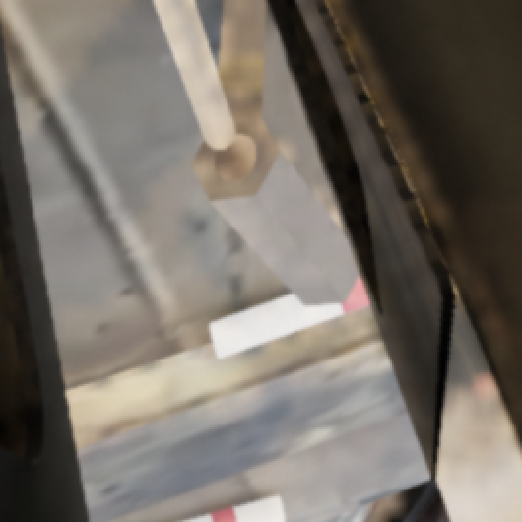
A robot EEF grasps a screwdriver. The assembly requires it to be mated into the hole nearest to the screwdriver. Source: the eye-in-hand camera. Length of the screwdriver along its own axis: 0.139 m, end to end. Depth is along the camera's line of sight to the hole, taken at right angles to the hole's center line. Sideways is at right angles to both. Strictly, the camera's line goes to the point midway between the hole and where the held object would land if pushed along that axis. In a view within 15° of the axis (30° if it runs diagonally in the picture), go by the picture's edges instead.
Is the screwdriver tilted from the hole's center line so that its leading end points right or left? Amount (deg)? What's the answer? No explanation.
7° left
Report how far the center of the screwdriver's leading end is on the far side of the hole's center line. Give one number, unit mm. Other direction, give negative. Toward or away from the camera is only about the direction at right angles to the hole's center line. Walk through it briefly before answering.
Leading end at (220, 135), hole at (235, 157)
Gap along the axis ≈ 2.8 mm
Pushed straight in, it lands at (227, 143)
Its miss has a component of 15.3 px away from the camera
Scale that way ≈ 6.17 px/mm
Offset = 15.3 / 6.17 = 2.5 mm
So: 2.5
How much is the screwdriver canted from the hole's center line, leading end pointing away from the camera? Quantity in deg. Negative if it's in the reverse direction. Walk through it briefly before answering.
Leading end at (220, 135)
30 mm back along its center line: (187, 46)
If it were straight, that would be at (135, 31)
The difference has a component of 41.0 px towards the camera
At about 6.54 px/mm, that's 41.0 / 6.54 = 6.3 mm
Its rear end leans asin(6.3 / 30) = 12° that way, so its leading end points away from the camera
So: 12
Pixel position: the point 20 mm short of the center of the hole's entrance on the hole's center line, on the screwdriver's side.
(182, 92)
